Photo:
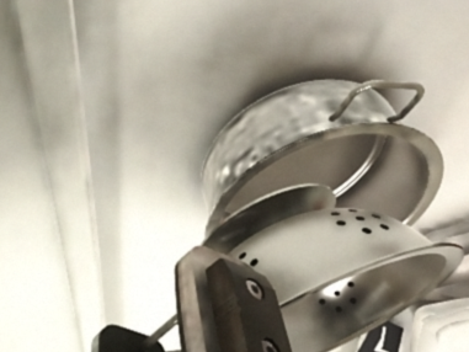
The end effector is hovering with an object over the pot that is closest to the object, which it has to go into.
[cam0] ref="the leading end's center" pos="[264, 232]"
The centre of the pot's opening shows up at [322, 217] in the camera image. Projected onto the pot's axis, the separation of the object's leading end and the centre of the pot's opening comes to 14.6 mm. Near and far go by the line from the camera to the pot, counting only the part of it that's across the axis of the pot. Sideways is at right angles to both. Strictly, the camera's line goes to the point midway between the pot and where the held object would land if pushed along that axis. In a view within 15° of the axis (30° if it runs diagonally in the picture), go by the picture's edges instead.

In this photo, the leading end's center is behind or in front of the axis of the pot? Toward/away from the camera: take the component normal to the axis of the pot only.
In front

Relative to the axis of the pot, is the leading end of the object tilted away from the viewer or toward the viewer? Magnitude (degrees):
Toward, 12°

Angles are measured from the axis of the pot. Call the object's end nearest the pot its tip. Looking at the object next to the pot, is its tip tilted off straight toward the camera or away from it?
Its tip is tilted off toward the camera.

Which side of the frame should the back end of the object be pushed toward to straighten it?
Left

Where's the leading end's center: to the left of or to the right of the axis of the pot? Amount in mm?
Left, 22.5 mm

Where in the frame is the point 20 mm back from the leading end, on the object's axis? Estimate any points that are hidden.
[290, 278]

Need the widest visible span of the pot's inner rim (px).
227 px

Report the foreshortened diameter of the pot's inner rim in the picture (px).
120 px

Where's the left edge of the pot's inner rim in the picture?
[222, 257]

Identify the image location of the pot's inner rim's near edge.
[299, 150]

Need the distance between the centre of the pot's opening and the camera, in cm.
22.5 cm

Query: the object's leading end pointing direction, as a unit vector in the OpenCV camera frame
[-0.37, -0.80, 0.47]

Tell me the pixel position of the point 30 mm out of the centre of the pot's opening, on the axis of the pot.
[350, 276]

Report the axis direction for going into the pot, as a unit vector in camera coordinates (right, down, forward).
[-0.18, -0.77, 0.61]

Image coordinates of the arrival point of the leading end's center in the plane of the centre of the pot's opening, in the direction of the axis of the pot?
[253, 202]

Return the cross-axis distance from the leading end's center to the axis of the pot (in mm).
35.5 mm
